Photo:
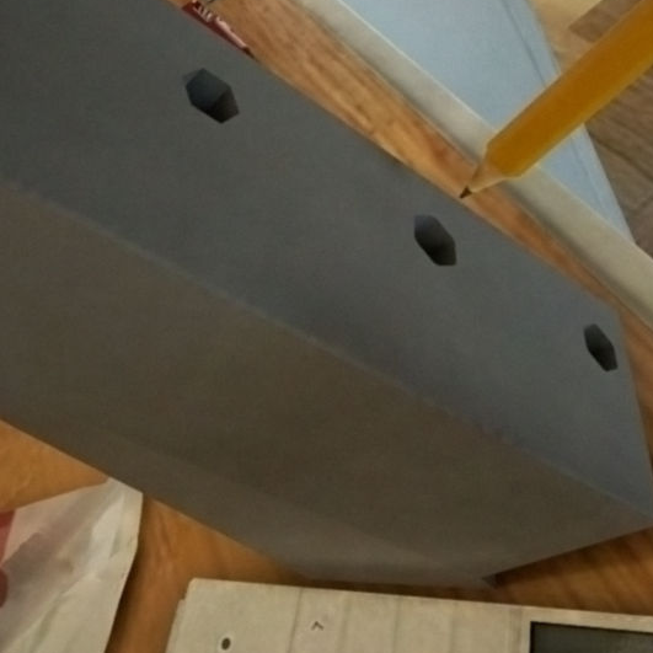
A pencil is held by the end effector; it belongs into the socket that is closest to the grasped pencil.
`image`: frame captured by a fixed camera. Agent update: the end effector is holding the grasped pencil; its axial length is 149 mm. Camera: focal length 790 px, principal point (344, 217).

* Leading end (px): (460, 197)
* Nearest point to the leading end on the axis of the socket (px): (473, 214)
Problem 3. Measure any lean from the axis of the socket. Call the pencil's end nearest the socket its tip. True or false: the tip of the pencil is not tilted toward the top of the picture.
True
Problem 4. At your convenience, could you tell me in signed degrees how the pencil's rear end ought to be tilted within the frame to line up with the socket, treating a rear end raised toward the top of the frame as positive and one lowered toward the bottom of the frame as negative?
-6°
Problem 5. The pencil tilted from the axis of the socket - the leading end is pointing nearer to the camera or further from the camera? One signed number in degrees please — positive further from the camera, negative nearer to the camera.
6
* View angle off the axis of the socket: 59°
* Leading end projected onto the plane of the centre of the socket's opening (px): (422, 223)
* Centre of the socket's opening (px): (435, 240)
